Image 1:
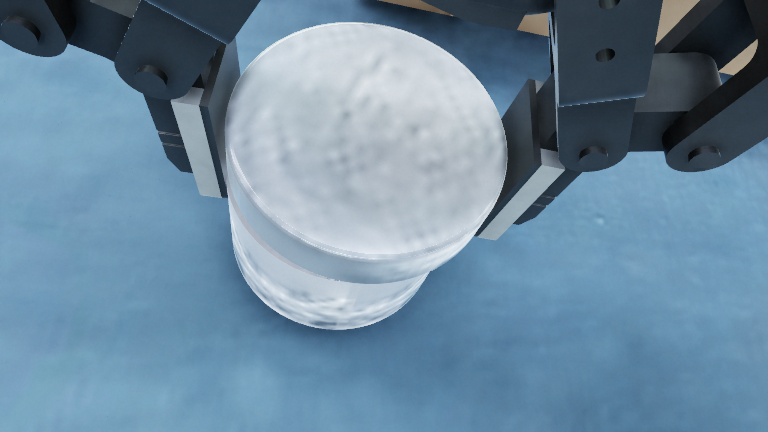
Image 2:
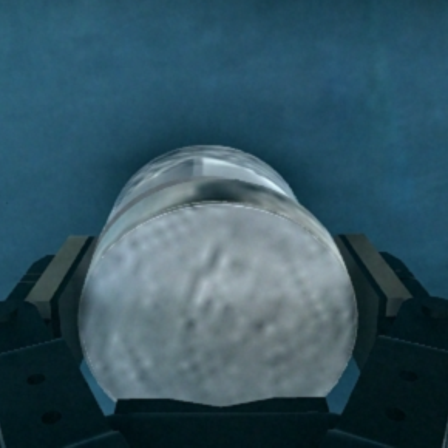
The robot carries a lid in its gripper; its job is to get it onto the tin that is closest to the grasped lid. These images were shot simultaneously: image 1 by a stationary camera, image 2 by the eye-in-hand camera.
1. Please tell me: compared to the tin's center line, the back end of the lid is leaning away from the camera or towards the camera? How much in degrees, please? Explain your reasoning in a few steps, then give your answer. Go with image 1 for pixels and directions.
Leading end at (364,157)
10 mm back along its center line: (371,133)
If it were straight, that would be at (371,131)
The difference has a component of 2.1 px towards the camera
At about 3.64 px/mm, that's 2.1 / 3.64 = 0.6 mm
Its back end leans asin(0.6 / 10) = 3° that way, so its leading end points away from the camera
Answer: 3° towards
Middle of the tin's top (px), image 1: (351,169)
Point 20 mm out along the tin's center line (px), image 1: (364,116)
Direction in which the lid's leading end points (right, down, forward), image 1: [-0.18, 0.43, 0.88]
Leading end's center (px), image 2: (217,302)
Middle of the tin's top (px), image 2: (207,291)
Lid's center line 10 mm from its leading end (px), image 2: (217,325)
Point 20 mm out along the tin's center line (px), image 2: (207,332)
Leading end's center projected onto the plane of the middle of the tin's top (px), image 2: (216,291)
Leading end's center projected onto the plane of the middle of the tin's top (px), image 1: (360,171)
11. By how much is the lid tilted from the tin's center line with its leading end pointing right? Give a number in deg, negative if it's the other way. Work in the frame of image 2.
0
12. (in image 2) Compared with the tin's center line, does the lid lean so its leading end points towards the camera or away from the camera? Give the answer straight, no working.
Towards
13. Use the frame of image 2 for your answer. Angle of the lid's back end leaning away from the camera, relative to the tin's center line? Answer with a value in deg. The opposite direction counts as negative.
+3
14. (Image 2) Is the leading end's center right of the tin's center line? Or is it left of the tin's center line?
Right
